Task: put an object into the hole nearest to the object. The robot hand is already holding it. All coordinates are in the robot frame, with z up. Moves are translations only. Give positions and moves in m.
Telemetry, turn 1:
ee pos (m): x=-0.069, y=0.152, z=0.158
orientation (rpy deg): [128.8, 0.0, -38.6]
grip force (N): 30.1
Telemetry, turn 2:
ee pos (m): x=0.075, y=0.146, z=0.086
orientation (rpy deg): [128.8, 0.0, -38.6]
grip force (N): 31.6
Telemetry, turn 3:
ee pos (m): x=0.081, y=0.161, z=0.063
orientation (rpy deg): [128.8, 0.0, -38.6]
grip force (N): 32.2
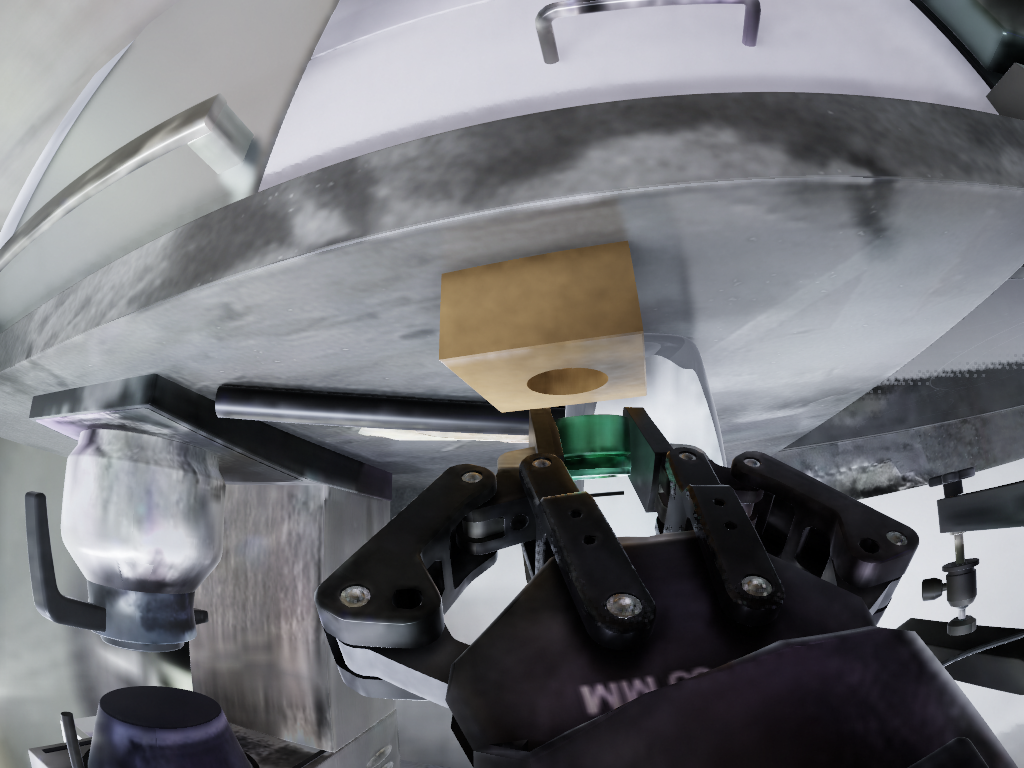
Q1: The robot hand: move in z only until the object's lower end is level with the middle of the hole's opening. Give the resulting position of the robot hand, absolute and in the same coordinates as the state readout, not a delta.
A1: x=0.081, y=0.161, z=0.042

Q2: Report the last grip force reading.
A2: 32.2 N

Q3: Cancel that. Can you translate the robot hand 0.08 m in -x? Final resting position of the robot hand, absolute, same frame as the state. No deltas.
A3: x=0.001, y=0.161, z=0.063

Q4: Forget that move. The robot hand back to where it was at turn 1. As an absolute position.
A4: x=-0.069, y=0.152, z=0.158
